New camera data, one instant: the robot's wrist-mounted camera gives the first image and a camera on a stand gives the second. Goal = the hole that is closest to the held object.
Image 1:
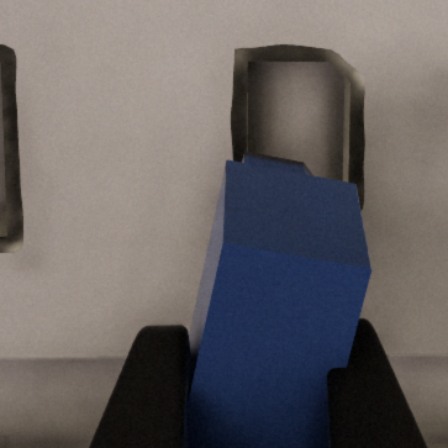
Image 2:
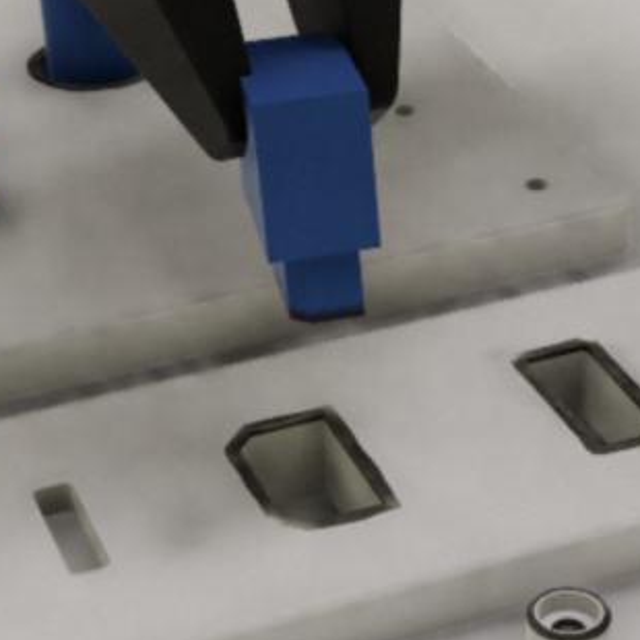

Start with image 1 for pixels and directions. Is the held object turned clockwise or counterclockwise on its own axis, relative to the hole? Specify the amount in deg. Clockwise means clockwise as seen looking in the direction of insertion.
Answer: 11° clockwise

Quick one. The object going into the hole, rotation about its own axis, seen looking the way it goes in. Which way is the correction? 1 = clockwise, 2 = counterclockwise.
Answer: 2

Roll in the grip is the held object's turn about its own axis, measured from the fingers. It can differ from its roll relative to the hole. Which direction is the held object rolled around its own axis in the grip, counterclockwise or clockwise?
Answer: Clockwise

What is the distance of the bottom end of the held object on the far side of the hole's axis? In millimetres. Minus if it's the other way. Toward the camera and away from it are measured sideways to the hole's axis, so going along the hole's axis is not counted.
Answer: +3

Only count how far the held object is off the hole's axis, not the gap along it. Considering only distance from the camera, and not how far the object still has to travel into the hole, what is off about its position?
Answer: It is too far from the camera

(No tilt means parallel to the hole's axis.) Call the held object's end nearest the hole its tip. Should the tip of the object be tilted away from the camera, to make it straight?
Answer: Yes

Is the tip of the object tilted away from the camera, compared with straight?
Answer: No

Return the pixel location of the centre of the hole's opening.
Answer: (298, 147)

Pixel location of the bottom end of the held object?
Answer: (267, 234)

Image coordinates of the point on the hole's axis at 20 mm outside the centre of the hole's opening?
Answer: (304, 198)

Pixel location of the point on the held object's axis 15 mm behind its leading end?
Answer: (269, 306)

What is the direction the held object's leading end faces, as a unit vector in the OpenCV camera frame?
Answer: [-0.09, -0.35, 0.93]

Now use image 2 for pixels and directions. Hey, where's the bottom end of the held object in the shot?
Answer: (317, 290)

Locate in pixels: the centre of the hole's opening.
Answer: (306, 469)

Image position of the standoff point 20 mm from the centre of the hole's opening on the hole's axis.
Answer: (298, 319)

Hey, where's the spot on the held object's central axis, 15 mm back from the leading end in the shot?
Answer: (304, 164)

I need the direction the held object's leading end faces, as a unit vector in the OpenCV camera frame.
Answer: [0.08, 0.88, 0.48]

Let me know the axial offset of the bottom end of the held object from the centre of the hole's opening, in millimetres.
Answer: 21

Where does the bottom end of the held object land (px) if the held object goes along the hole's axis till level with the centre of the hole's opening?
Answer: (325, 445)

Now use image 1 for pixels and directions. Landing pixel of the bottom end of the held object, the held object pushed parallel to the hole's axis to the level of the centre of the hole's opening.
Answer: (266, 177)
